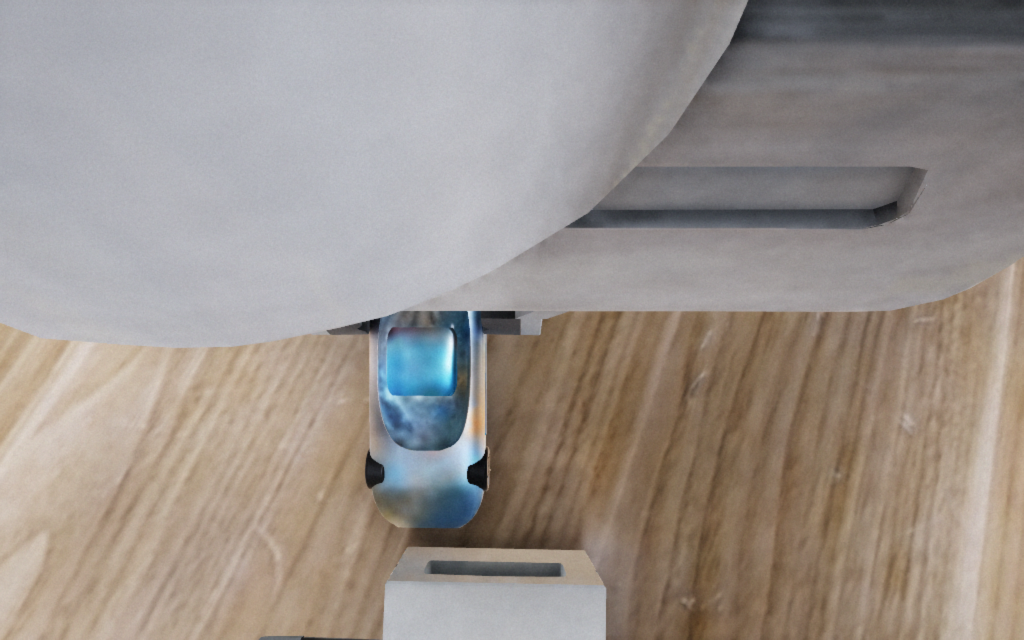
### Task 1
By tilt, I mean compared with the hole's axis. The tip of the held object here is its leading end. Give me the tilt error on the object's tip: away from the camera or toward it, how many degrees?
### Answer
Away from the camera, 7°
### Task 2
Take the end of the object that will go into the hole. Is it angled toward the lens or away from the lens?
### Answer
Away from the lens
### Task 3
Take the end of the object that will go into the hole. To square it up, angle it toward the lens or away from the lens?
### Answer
Toward the lens
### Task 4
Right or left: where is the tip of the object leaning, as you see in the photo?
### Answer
right
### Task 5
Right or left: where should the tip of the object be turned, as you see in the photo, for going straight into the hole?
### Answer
left
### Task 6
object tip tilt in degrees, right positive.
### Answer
2
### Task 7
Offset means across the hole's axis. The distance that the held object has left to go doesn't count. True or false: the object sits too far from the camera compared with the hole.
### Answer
True
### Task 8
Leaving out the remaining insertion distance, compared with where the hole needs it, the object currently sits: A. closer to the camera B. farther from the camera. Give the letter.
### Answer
B
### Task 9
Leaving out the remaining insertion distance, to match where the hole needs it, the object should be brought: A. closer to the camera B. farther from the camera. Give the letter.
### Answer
A
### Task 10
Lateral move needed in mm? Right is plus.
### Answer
16.8 mm
